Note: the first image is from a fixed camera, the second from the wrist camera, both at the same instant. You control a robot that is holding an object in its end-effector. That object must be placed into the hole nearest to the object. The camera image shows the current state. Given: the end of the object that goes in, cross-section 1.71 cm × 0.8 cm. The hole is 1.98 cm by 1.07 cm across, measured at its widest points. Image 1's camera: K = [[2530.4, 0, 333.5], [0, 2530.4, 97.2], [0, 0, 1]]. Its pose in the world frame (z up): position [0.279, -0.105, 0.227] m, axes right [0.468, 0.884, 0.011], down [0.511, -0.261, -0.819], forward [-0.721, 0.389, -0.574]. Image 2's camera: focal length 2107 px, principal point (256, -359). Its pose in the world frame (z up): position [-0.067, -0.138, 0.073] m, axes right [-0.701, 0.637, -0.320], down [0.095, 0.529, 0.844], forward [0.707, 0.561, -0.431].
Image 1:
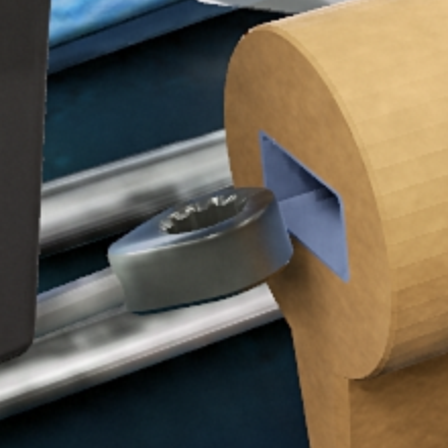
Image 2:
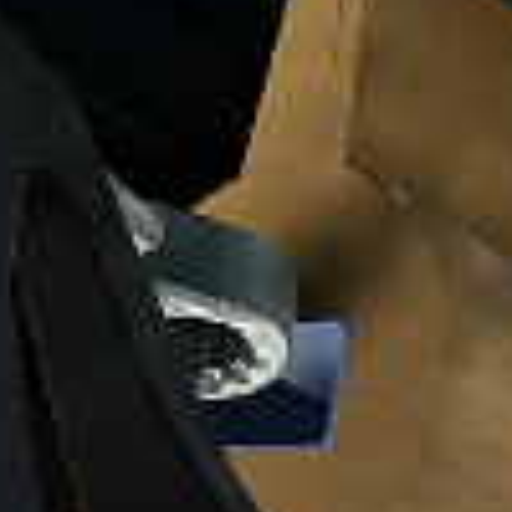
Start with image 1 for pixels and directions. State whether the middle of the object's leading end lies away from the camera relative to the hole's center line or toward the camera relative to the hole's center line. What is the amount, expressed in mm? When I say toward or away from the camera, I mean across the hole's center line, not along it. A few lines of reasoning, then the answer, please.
Image 1: leading end at (281, 219), hole at (303, 205)
Image 2: leading end at (248, 356), hole at (249, 384)
Let g be the gap along the axis, d the offset away from image 1's camera, and s the offset downward in image 1
s ≈ 0.8 mm
In image 1 it looks 2.9 mm out along the axis: 0.93 g + 0.37 d = 2.9
In image 2 it looks -2.1 mm across the axis (down is positive): -0.78 d - 0.63 s = -2.1
Solving: g = 2.3 mm, d = 2.0 mm
So: 2.0 mm away
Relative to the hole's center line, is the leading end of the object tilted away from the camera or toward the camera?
toward
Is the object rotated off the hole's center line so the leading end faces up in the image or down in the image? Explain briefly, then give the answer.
Leading end at (281, 219)
20 mm back along its center line: (122, 282)
If it were straight, that would be at (123, 268)
The difference has a component of 12.2 px down in the image
At about 8.82 px/mm, that's 12.2 / 8.82 = 1.4 mm
Its rear end leans asin(1.4 / 20) = 4° that way, so its leading end points up in the image
So: up
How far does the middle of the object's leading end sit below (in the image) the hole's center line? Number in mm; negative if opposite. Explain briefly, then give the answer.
Leading end at (281, 219), hole at (303, 205)
Gap along the axis ≈ 2.3 mm
Pushed straight in, it lands at (299, 213)
Its miss has a component of 7.1 px down in the image
Scale that way ≈ 8.62 px/mm
Offset = 7.1 / 8.62 = 0.8 mm
So: 0.8
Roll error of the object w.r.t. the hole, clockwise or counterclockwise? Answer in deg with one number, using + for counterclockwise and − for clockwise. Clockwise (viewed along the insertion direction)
14
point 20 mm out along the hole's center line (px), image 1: (145, 254)
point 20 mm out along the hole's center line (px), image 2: (97, 306)
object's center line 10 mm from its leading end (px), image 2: (186, 301)
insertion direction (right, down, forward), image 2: [0.64, 0.53, 0.56]
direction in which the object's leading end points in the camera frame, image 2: [0.54, 0.65, 0.54]
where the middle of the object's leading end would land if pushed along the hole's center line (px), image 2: (264, 364)
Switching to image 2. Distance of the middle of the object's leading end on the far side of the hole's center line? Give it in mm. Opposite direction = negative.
-0.6
